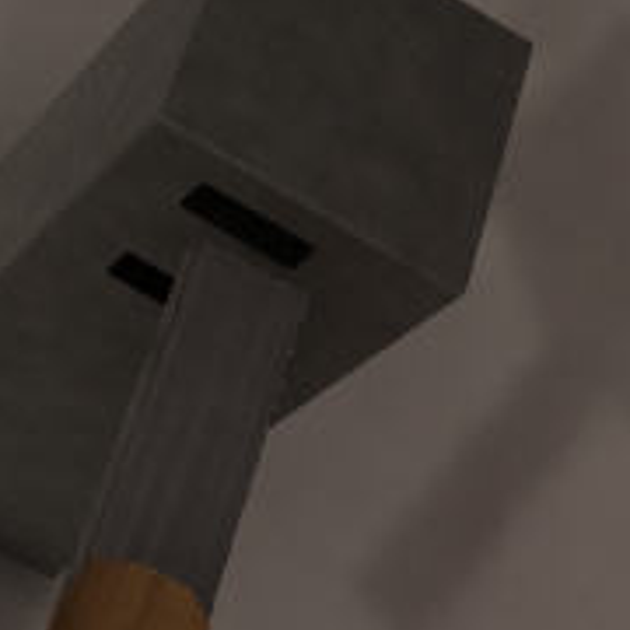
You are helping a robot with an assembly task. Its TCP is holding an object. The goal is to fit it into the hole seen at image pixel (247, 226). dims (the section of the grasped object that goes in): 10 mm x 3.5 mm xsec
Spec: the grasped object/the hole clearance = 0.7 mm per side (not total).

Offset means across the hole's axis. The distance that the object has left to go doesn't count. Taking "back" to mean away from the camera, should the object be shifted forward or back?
back

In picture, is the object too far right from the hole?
Yes

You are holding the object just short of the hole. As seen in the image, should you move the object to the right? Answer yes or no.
No
